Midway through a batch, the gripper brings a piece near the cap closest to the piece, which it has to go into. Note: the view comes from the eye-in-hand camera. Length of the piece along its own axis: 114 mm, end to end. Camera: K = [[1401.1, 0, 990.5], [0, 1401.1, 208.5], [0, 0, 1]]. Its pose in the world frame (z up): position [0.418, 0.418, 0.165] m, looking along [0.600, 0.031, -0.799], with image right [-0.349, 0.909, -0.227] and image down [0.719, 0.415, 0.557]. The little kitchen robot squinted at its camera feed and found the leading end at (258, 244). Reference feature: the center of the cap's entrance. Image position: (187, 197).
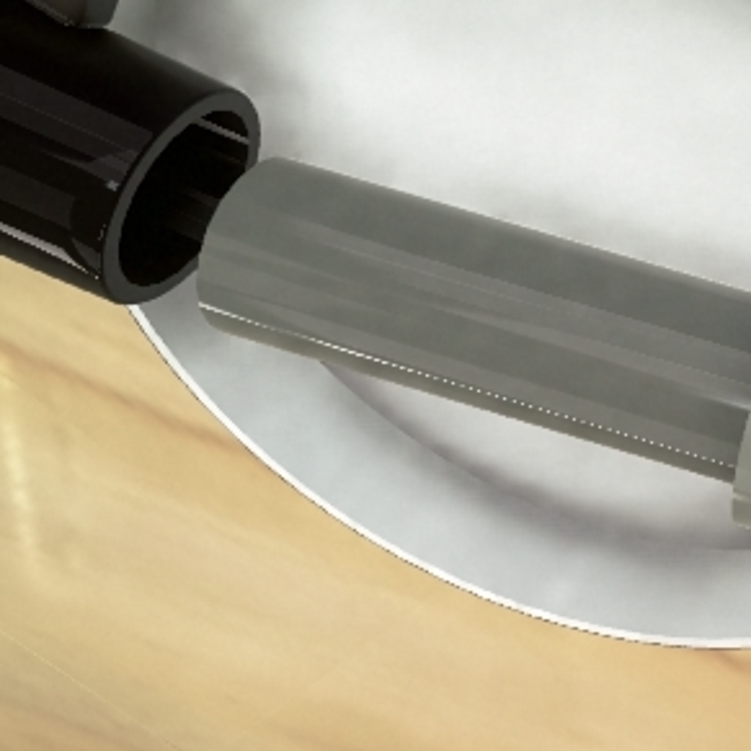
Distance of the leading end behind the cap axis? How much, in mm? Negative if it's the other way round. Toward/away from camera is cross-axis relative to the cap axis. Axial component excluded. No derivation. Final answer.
-6.4
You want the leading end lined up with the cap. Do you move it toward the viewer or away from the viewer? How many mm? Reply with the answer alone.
6.4 mm away
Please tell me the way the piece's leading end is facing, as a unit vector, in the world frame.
[0.18, -0.98, 0.02]
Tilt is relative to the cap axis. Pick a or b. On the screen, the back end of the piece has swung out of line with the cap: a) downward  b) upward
b
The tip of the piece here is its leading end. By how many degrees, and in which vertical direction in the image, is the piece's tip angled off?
7° down
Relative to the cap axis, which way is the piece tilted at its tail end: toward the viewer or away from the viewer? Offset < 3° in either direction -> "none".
Toward
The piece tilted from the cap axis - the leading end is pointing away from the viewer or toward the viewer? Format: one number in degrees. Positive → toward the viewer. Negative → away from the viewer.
-7
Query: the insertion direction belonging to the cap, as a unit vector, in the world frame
[0.00, -1.00, 0.01]
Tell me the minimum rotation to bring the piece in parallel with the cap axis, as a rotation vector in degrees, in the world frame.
[1, 0, -10]
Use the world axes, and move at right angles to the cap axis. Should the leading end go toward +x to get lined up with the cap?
Yes
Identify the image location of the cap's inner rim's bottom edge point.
(135, 286)
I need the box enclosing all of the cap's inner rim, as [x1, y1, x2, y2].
[118, 109, 248, 286]
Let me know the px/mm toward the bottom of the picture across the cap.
19.3
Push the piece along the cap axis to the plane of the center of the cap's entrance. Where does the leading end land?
(122, 184)
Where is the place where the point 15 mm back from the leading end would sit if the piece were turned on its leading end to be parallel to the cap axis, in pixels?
(541, 368)
